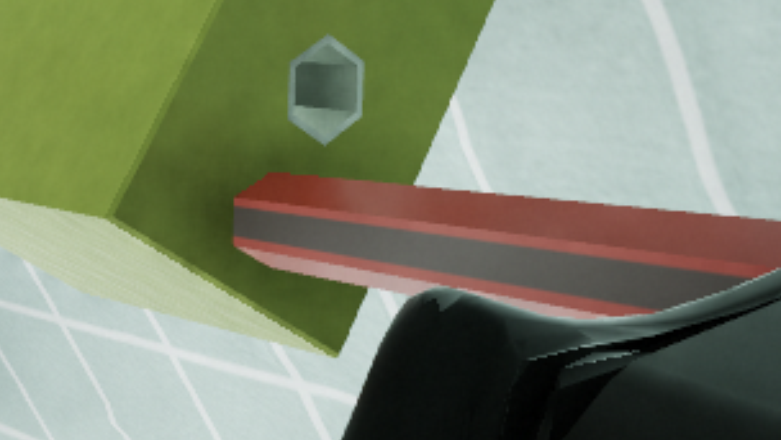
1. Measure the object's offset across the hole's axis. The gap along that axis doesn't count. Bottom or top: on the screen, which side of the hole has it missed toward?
bottom
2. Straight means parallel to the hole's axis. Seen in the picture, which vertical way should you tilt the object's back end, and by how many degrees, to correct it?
Down, 2°
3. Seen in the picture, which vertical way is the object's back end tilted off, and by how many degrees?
Up, 2°
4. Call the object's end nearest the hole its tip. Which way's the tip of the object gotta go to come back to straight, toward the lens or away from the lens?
Toward
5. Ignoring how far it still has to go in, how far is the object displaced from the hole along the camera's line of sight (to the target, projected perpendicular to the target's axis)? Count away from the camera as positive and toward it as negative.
-9.8 mm
